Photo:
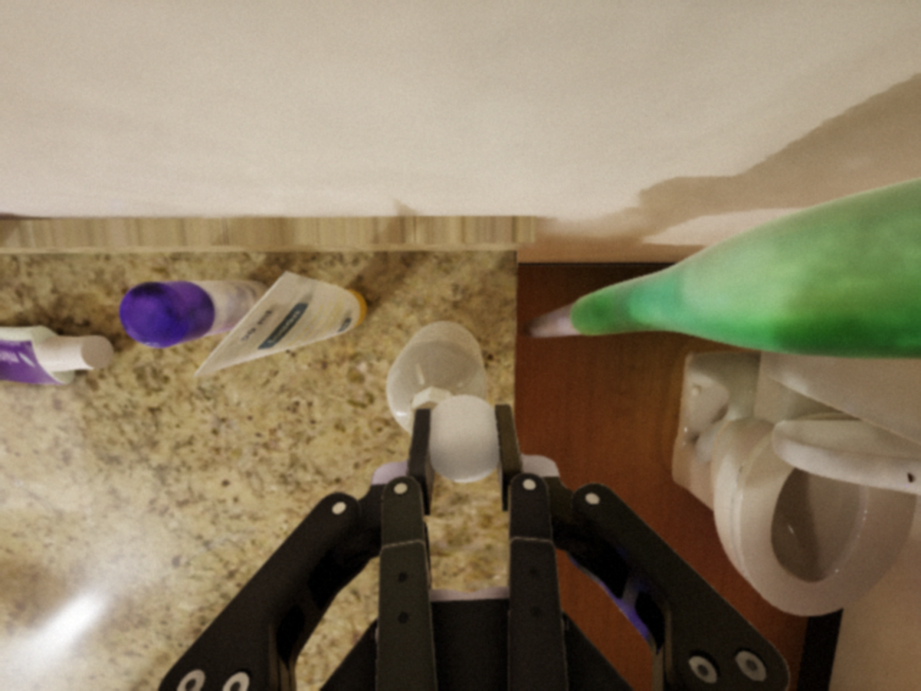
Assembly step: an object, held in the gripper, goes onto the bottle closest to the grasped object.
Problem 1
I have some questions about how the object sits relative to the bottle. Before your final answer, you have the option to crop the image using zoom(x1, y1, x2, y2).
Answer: zoom(340, 330, 540, 530)
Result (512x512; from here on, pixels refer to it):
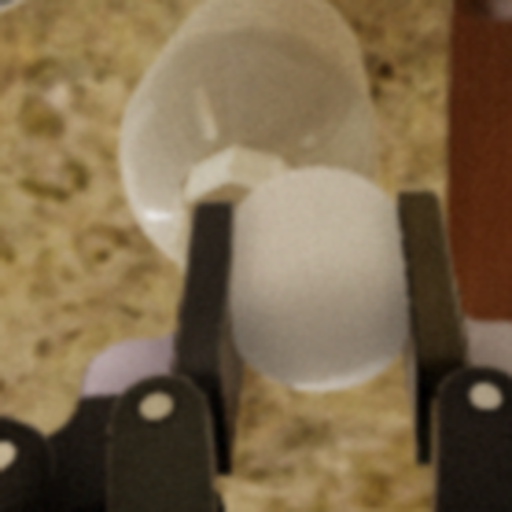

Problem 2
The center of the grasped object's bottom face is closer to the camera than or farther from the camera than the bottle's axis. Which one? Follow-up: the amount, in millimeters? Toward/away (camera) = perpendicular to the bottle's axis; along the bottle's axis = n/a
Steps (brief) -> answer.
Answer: Leading end at (317, 238), bottle at (235, 238)
Gap along the axis ≈ 6.4 mm
Pushed straight on, it lands at (317, 224)
Its miss has a component of 20.1 px closer to the camera
Scale that way ≈ 5.58 px/mm
Offset = 20.1 / 5.58 = 3.6 mm
Answer: Closer, 3.6 mm

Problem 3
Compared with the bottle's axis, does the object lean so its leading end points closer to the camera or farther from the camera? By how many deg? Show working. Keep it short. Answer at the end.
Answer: Leading end at (317, 238)
20 mm back along its center line: (319, 322)
If it were straight, that would be at (319, 287)
The difference has a component of 37.6 px farther from the camera
At about 6.44 px/mm, that's 37.6 / 6.44 = 5.8 mm
Its rear end leans asin(5.8 / 20) = 17° that way, so its leading end points closer to the camera
Answer: Closer, 17 degrees

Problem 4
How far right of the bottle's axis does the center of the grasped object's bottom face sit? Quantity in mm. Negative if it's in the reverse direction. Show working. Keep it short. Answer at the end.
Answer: Leading end at (317, 238), bottle at (235, 238)
Gap along the axis ≈ 6.4 mm
Pushed straight on, it lands at (317, 224)
Its miss has a component of 80.8 px right
Scale that way ≈ 5.85 px/mm
Offset = 80.8 / 5.85 = 13.8 mm
Answer: 13.8

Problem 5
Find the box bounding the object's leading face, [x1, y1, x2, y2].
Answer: [231, 165, 404, 305]

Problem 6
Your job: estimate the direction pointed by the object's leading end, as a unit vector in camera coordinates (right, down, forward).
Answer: [-0.01, -0.45, 0.89]

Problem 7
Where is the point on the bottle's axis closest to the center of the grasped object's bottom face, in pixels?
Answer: (232, 252)
